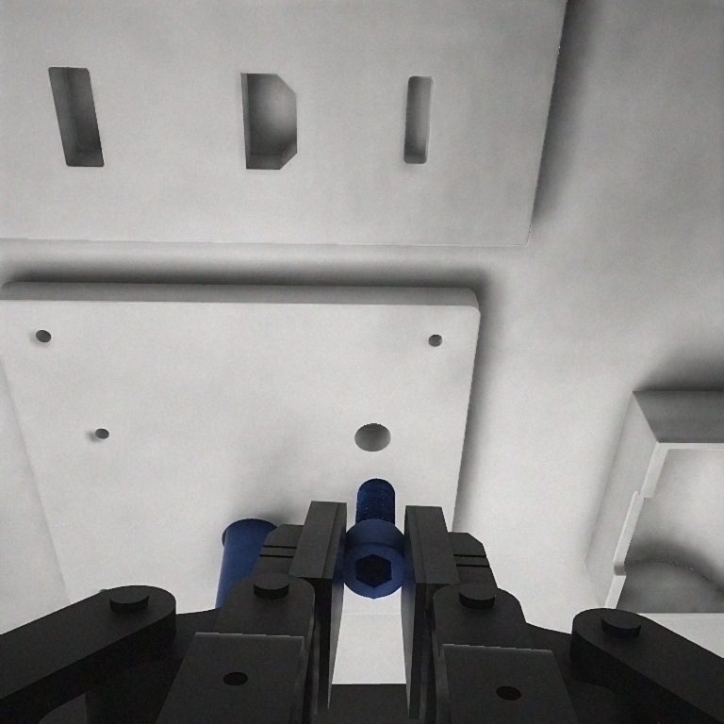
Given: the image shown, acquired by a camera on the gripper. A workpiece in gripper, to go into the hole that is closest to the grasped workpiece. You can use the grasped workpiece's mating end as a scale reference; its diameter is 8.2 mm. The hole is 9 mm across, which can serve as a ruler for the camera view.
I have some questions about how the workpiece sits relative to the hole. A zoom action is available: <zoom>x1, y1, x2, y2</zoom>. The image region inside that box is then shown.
<zoom>190, 290, 540, 640</zoom>
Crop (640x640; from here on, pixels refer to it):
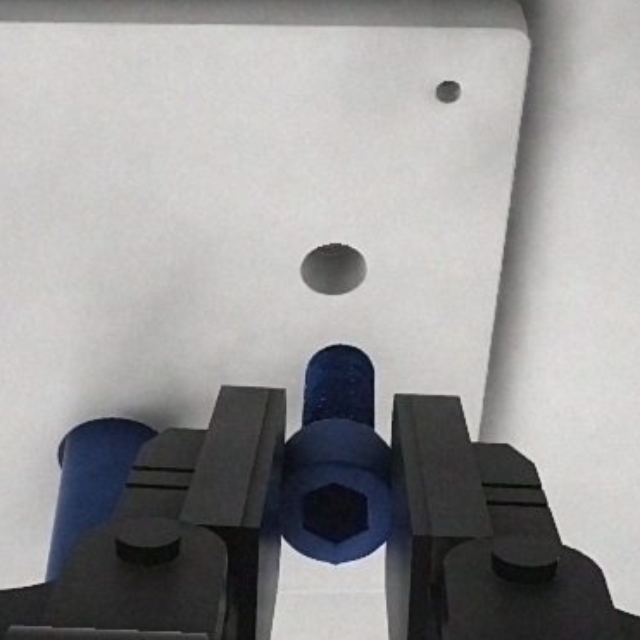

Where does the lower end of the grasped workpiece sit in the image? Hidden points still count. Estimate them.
(340, 371)

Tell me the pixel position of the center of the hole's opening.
(334, 270)

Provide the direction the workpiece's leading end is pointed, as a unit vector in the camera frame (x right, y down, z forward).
[0.04, -0.36, 0.93]

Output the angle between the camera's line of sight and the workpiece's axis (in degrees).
31 degrees

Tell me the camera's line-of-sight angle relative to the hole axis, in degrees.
41 degrees

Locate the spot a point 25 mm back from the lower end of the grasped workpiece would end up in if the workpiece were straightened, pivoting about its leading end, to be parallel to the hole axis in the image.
(348, 537)

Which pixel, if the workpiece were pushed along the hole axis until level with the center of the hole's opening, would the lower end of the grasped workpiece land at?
(332, 231)

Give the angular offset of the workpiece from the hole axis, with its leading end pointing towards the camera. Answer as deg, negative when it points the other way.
-14

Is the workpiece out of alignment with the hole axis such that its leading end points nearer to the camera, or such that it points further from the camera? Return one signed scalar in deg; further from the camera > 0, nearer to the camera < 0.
+14

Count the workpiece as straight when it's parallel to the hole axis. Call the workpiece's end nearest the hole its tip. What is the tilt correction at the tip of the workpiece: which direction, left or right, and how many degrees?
Left, 3°

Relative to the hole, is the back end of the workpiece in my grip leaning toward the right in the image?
No

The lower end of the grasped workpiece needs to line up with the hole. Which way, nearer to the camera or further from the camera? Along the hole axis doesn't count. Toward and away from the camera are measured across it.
Further

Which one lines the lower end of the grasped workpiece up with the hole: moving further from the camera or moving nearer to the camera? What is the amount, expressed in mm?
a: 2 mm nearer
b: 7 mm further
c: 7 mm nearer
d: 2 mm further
b
